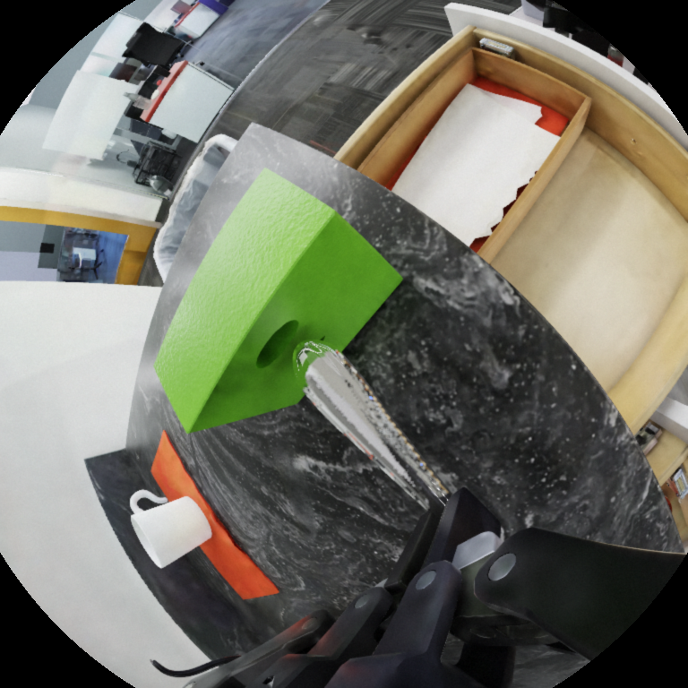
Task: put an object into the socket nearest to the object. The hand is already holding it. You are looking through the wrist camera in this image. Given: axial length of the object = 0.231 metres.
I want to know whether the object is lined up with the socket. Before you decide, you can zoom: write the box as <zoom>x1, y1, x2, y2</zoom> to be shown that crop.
<zoom>190, 220, 460, 490</zoom>
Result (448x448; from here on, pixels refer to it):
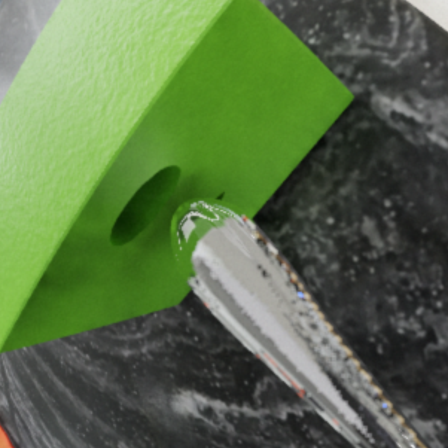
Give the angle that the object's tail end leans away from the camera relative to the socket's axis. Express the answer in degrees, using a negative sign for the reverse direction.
-1
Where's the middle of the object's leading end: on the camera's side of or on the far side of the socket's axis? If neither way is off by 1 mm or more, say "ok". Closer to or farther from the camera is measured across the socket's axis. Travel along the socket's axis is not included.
far side
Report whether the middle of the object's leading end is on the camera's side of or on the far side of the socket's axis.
far side
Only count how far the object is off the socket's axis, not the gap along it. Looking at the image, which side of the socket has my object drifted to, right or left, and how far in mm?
Right, 6.2 mm
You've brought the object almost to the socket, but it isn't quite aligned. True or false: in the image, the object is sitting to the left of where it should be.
False
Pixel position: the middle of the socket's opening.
(144, 207)
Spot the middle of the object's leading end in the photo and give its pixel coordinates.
(180, 208)
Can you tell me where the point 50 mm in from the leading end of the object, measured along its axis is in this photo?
(329, 372)
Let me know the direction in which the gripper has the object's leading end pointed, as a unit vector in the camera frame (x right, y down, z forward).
[-0.66, -0.68, 0.34]
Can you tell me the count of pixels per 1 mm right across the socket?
4.5
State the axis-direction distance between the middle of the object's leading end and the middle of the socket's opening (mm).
2.8 mm
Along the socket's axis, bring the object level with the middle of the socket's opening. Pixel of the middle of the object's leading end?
(173, 200)
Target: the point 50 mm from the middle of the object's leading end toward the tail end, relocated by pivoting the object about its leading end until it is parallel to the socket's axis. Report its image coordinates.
(330, 371)
